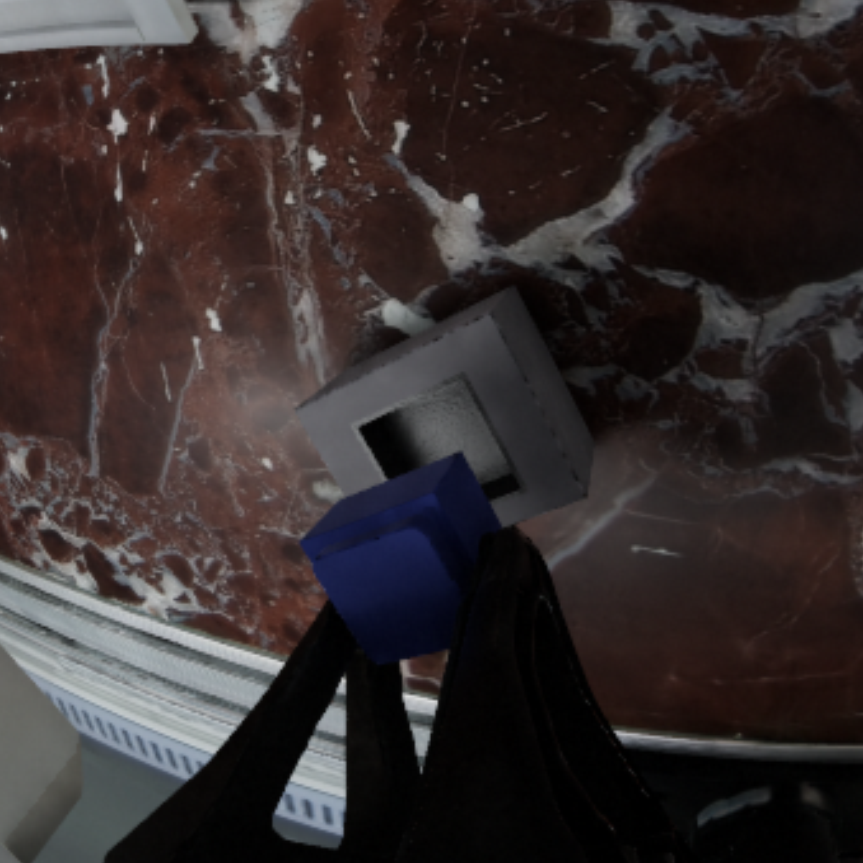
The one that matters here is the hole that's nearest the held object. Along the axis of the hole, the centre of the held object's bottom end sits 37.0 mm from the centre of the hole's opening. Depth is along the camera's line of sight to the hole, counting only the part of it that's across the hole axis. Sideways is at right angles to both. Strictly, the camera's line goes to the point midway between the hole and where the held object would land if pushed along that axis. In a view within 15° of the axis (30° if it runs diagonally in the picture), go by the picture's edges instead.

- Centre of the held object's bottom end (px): x=432, y=539
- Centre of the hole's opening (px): x=437, y=458
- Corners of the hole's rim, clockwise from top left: x=356, y=427, x=461, y=378, x=521, y=489, x=416, y=527
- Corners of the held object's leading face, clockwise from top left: x=337, y=500, x=461, y=450, x=530, y=578, x=406, y=615
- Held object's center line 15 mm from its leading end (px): x=409, y=576
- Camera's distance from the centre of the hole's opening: 17.8 cm
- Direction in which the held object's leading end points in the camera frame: [0.29, -0.28, 0.91]
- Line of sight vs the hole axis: 30°
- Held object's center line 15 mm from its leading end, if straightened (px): x=411, y=578
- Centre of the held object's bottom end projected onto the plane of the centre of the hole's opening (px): x=471, y=466

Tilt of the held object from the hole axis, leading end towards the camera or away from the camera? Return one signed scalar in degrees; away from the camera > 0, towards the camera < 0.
1

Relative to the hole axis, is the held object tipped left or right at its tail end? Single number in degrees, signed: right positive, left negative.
-2

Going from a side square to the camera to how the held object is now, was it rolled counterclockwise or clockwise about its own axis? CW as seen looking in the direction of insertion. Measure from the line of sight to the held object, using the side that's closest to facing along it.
Clockwise
